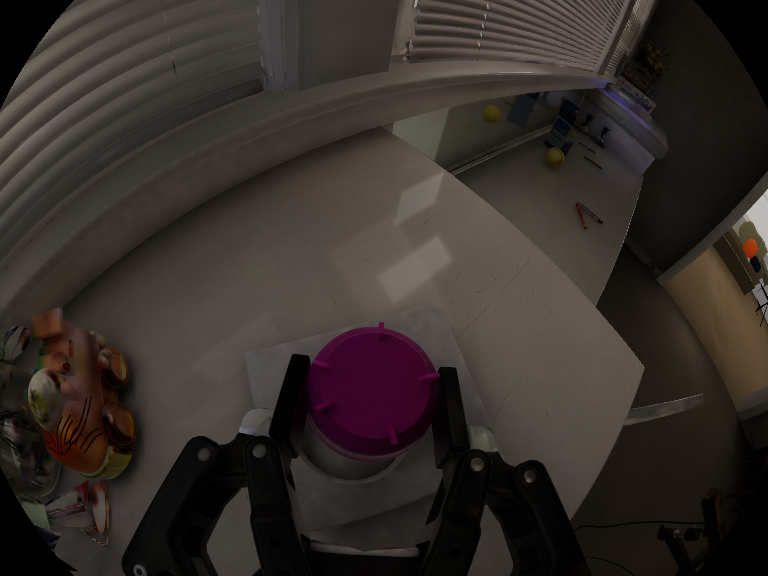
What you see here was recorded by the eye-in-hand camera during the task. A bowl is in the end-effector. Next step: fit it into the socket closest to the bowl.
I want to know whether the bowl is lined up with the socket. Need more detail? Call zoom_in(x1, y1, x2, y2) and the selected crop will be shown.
zoom_in(270, 320, 510, 560)
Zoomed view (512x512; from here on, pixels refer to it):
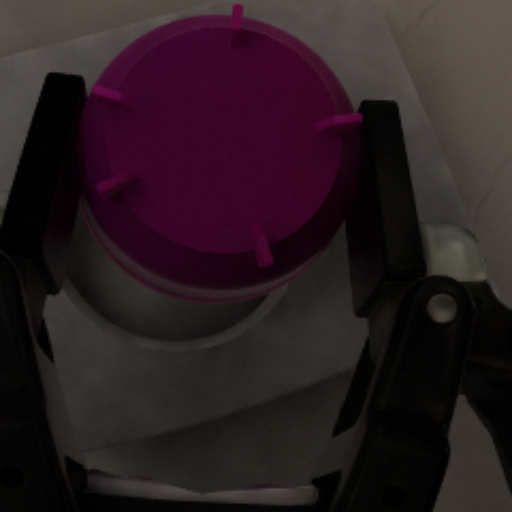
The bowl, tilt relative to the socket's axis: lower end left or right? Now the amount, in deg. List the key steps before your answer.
Lower end at (214, 165)
30 mm back along its center line: (224, 137)
If it were straight, that would be at (227, 141)
The difference has a component of 2.8 px left
At about 5.95 px/mm, that's 2.8 / 5.95 = 0.5 mm
Its back end leans asin(0.5 / 30) = 1° that way, so its lower end points right
Answer: 1° right
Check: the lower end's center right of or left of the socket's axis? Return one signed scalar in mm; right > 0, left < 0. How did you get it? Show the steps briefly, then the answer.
Lower end at (214, 165), socket at (173, 226)
Gap along the axis ≈ 23.5 mm
Pushed straight in, it lands at (207, 177)
Its miss has a component of 32.7 px right
Scale that way ≈ 4.06 px/mm
Offset = 32.7 / 4.06 = 8.1 mm
Answer: +8.1
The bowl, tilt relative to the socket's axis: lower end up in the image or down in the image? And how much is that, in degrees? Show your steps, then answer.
Lower end at (214, 165)
30 mm back along its center line: (224, 137)
If it were straight, that would be at (227, 141)
The difference has a component of 4.2 px up in the image
At about 5.77 px/mm, that's 4.2 / 5.77 = 0.7 mm
Its back end leans asin(0.7 / 30) = 1° that way, so its lower end points down in the image
Answer: 1° down
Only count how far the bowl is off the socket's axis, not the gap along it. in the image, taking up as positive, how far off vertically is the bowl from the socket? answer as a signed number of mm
+12.6 mm
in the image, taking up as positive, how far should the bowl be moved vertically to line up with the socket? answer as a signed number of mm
-12.6 mm
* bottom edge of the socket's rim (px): (172, 351)
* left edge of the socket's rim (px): (45, 217)
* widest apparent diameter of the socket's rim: 258 px
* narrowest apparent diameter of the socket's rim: 246 px
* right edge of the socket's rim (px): (302, 227)
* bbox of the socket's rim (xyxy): [44, 103, 302, 351]
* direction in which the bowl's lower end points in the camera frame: [-0.10, 0.51, 0.86]
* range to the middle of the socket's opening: 15.8 cm
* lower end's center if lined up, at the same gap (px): (175, 222)
